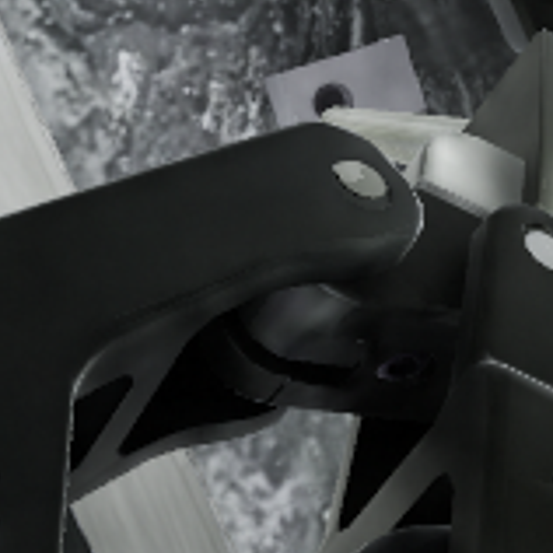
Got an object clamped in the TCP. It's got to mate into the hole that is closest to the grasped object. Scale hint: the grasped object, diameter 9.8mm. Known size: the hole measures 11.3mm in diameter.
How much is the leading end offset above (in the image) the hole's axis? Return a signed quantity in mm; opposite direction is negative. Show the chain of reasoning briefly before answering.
Leading end at (337, 125), hole at (333, 102)
Gap along the axis ≈ 11.3 mm
Pushed straight in, it lands at (329, 126)
Its miss has a component of 23.1 px toward the bottom of the picture
Scale that way ≈ 3.66 px/mm
Offset = 23.1 / 3.66 = 6.3 mm
So: -6.3
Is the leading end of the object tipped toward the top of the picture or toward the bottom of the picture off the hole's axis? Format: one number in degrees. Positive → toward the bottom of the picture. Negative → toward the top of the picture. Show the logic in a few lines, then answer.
Leading end at (337, 125)
50 mm back along its center line: (369, 131)
If it were straight, that would be at (379, 123)
The difference has a component of 8.7 px toward the bottom of the picture
At about 4.41 px/mm, that's 8.7 / 4.41 = 2.0 mm
Its tail end leans asin(2.0 / 50) = 2° that way, so its leading end points toward the top of the picture
So: -2
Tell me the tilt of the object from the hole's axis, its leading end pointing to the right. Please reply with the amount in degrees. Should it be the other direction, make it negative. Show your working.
Leading end at (337, 125)
50 mm back along its center line: (369, 131)
If it were straight, that would be at (379, 123)
The difference has a component of 9.9 px to the left
At about 4.3 px/mm, that's 9.9 / 4.3 = 2.3 mm
Its tail end leans asin(2.3 / 50) = 3° that way, so its leading end points to the right
So: 3
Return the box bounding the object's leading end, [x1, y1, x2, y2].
[318, 107, 355, 144]
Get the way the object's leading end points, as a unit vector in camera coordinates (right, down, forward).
[-0.24, 0.04, 0.97]
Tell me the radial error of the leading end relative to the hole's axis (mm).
6.4
